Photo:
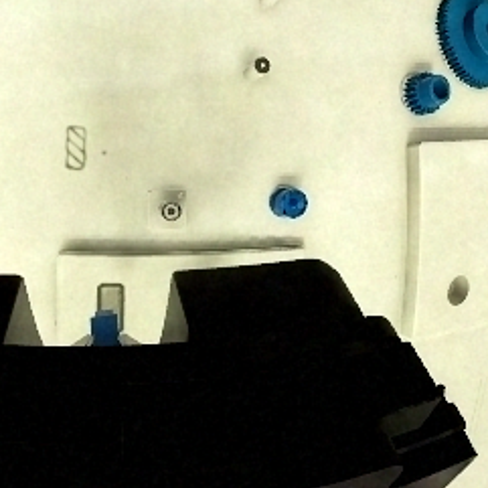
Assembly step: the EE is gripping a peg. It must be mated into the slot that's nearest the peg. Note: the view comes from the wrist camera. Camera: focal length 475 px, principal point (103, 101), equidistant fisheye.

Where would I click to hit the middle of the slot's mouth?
(110, 308)
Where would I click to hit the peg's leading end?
(106, 332)
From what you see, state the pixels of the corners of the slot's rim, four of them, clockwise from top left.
(102, 287), (119, 288), (118, 328), (101, 328)
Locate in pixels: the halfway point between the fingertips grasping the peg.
(105, 343)
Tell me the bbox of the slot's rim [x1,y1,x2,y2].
[101, 287, 119, 328]
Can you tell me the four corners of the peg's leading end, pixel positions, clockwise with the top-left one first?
(94, 311), (112, 309), (118, 352), (100, 354)
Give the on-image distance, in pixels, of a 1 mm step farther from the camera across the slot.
2.1
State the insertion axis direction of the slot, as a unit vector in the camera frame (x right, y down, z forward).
[0.01, 0.16, 0.99]
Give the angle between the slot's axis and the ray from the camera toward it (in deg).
16
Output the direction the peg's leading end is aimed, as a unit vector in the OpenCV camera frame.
[-0.01, 0.10, 0.99]
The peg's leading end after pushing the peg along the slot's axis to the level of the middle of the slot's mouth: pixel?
(106, 308)
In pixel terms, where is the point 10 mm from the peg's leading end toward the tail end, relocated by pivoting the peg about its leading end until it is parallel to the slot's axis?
(106, 340)
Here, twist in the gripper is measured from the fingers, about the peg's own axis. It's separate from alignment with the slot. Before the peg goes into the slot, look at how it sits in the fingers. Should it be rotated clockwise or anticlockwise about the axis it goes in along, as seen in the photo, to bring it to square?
It should be rotated clockwise.
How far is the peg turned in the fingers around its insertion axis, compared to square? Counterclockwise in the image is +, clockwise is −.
6°
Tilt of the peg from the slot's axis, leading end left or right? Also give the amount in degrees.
1° left
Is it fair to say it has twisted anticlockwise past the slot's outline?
Yes
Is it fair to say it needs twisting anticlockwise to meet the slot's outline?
No
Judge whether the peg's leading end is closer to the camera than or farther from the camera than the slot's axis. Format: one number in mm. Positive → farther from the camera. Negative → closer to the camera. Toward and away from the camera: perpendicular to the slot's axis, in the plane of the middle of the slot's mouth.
-0.2
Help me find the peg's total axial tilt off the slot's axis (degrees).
4
